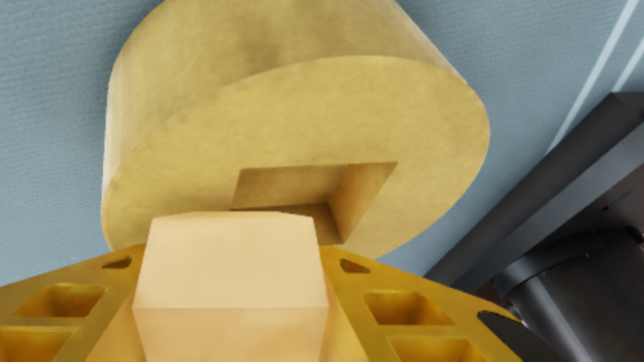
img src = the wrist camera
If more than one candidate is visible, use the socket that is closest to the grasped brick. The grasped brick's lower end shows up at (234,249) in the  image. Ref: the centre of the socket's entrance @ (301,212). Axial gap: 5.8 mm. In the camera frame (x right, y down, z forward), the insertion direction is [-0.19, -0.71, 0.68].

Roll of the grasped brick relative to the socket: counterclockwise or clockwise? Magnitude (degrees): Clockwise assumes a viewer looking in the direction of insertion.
Counterclockwise, 9.0 degrees

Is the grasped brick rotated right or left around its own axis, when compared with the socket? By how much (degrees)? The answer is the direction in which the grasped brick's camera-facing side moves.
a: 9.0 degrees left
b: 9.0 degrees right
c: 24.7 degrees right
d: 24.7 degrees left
a

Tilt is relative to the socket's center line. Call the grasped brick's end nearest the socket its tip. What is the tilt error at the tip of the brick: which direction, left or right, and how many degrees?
Right, 8.5°

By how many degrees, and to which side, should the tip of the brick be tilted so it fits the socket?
8.5° to the left

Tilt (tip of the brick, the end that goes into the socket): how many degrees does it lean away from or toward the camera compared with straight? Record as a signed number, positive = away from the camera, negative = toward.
12.7°

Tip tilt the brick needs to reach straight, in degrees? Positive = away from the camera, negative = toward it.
-12.7°

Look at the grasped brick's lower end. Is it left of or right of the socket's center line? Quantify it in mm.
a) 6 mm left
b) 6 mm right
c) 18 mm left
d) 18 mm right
c

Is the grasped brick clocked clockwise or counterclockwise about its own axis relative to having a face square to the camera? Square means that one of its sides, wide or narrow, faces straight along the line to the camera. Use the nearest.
Counterclockwise

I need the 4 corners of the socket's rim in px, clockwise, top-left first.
(240,168), (399,161), (344,244), (218,256)

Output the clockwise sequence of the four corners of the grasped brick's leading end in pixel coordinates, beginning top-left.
(169,208), (297,207), (289,283), (181,284)

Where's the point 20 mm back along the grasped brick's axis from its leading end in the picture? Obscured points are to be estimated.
(232,334)

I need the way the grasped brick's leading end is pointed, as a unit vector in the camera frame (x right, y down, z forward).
[0.00, -0.58, 0.82]

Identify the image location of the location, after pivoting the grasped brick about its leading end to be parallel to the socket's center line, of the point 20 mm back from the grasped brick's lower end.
(251,340)

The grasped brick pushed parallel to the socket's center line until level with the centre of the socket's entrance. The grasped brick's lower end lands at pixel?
(230,227)
